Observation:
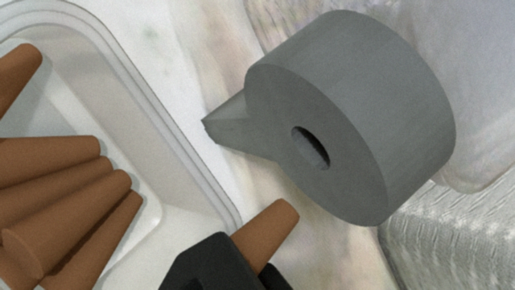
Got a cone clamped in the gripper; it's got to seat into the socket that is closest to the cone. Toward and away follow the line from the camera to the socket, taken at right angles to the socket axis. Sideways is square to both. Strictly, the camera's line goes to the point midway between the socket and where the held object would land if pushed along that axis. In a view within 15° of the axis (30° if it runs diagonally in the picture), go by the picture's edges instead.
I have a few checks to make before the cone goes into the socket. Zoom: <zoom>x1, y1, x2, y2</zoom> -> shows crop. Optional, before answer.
<zoom>170, 50, 410, 290</zoom>
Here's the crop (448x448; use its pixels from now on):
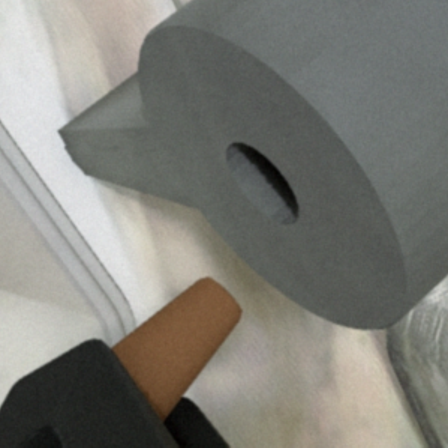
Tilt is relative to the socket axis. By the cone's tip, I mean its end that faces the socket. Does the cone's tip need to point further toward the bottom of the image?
Yes
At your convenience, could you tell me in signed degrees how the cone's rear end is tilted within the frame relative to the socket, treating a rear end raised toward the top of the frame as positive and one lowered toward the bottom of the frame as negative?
-5°
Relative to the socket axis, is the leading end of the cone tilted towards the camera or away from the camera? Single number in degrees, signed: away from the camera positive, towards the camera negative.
-12
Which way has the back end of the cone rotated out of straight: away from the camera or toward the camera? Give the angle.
Away from the camera, 12°
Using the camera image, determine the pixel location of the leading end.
[226, 292]
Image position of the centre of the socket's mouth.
[261, 184]
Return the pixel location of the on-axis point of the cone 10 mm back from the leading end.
[174, 345]
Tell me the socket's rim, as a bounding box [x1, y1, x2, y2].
[226, 142, 298, 225]
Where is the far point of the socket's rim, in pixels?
[247, 197]
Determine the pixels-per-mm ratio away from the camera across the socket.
2.9
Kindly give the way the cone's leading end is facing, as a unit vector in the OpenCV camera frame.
[0.71, -0.69, 0.16]
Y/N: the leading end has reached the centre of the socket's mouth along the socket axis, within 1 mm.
No
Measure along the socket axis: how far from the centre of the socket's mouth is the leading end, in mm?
14 mm
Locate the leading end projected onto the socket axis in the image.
[189, 244]
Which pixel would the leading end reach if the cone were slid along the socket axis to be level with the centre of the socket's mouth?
[297, 231]
